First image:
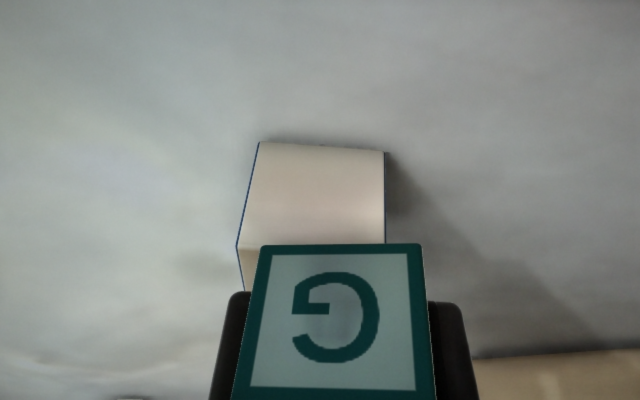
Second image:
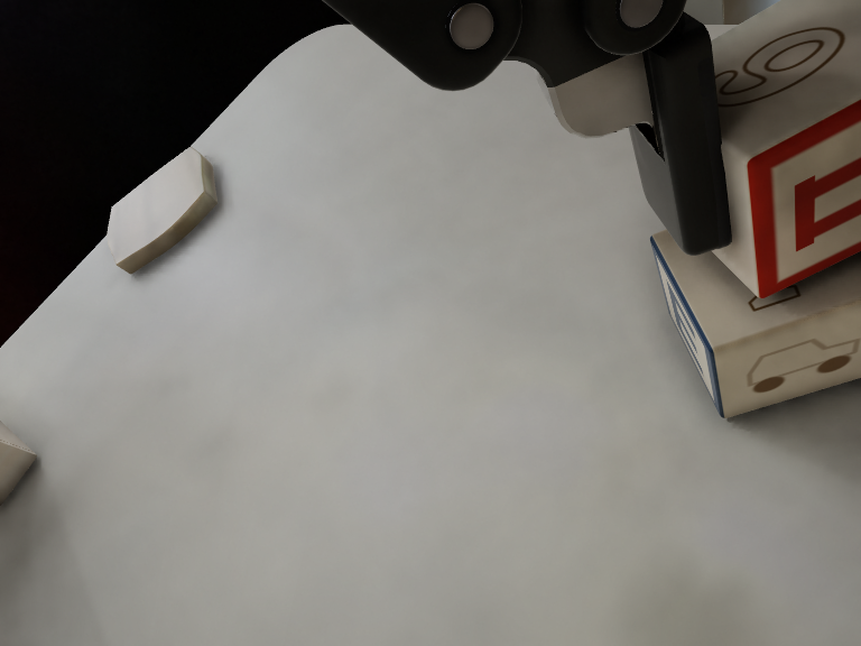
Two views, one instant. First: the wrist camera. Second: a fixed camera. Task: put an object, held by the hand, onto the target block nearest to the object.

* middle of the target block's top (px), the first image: [309, 289]
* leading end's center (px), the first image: [345, 287]
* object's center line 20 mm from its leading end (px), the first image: [341, 382]
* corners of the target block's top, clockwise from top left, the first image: [233, 246], [388, 259], [370, 324], [246, 313]
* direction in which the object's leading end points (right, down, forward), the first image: [0.07, -0.73, 0.68]
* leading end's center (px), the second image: [788, 210]
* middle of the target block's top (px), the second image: [760, 256]
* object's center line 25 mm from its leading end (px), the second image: [784, 90]
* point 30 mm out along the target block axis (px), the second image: [757, 127]
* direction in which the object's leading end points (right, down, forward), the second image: [0.45, 0.58, 0.67]
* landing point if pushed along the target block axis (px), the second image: [788, 217]
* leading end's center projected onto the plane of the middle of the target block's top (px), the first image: [345, 279]

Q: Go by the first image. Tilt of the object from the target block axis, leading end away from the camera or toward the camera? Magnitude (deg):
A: away, 5°

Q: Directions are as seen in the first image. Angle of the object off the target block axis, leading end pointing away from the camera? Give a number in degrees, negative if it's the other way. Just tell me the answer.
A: 5

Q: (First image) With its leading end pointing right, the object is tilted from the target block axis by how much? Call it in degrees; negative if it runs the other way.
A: 0

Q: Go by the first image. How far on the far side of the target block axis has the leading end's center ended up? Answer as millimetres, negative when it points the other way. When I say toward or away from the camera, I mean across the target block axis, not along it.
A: -5.9

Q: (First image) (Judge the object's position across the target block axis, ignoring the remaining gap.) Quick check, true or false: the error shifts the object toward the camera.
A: True

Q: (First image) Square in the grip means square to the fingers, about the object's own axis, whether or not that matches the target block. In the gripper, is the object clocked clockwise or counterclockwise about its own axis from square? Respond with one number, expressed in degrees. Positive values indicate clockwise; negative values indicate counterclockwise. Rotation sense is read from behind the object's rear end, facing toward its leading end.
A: -8

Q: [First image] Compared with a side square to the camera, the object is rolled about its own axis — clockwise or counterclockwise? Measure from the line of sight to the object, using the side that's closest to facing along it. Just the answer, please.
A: counterclockwise

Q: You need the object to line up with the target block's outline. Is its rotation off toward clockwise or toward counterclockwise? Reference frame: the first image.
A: It's off toward counterclockwise.
